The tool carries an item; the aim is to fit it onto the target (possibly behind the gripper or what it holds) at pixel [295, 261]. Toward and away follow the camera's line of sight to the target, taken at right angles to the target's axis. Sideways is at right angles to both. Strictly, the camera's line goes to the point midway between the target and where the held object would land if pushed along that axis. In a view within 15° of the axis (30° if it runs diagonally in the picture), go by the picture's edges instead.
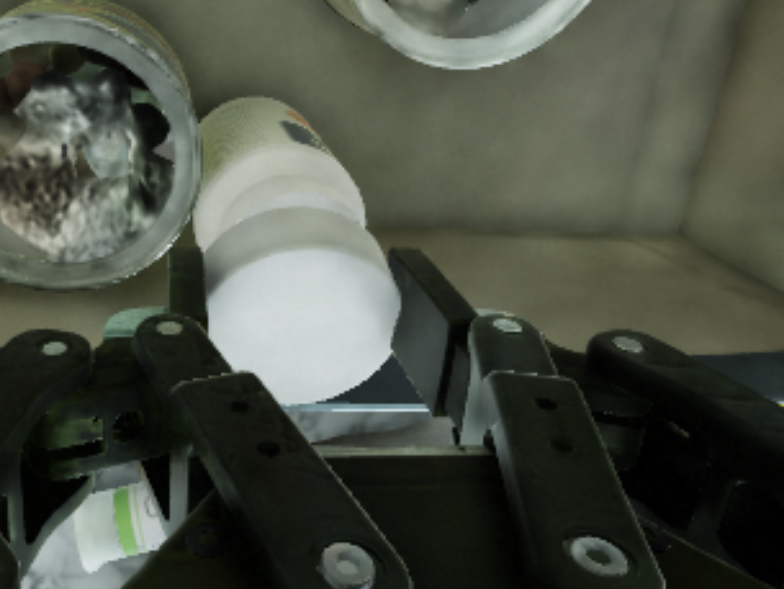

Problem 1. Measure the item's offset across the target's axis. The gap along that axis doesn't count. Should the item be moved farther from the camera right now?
Yes

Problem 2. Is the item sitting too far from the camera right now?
No

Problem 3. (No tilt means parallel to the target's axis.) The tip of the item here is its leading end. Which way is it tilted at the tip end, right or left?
right

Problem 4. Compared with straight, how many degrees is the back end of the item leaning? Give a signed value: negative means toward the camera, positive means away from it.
+10°

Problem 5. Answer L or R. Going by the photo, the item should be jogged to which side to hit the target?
R

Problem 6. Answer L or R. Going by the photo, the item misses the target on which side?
L

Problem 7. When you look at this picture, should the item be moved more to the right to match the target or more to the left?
right
